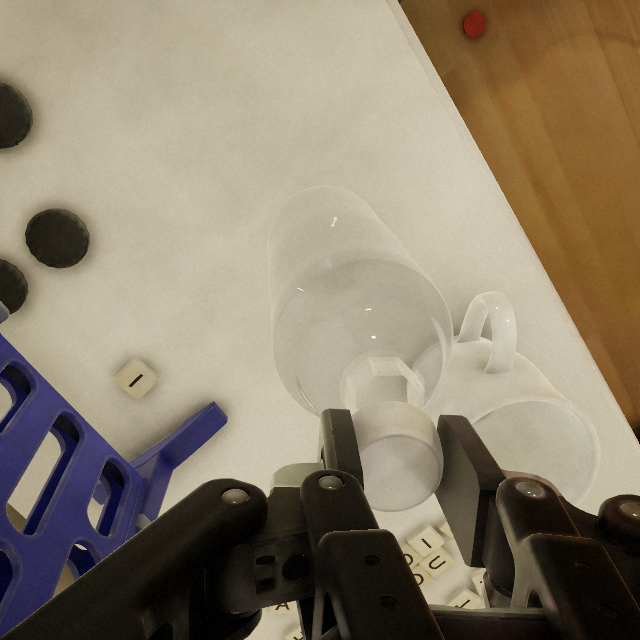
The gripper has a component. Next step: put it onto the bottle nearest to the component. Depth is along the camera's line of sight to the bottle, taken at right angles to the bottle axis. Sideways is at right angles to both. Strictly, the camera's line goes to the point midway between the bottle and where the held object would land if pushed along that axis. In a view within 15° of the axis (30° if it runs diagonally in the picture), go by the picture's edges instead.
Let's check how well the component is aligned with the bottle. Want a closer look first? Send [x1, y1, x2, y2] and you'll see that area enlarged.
[280, 330, 480, 530]
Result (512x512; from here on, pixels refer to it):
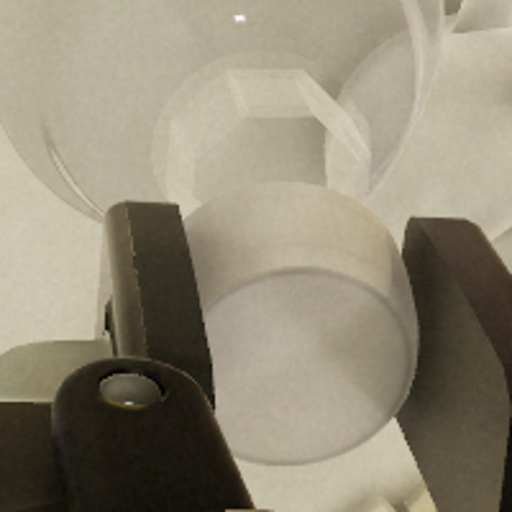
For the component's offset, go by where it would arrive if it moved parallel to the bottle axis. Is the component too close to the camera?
No.
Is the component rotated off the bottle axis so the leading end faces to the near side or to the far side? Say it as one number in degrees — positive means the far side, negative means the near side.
-0.8
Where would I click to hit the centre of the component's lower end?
(275, 294)
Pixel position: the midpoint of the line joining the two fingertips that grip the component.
(280, 298)
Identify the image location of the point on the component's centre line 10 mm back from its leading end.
(289, 351)
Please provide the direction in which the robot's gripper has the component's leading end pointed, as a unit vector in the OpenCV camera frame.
[-0.04, -0.39, 0.92]
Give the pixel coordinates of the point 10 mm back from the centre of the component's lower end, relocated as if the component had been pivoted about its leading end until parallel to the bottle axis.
(294, 348)
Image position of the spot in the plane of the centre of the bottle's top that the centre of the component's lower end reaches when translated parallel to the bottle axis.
(259, 249)
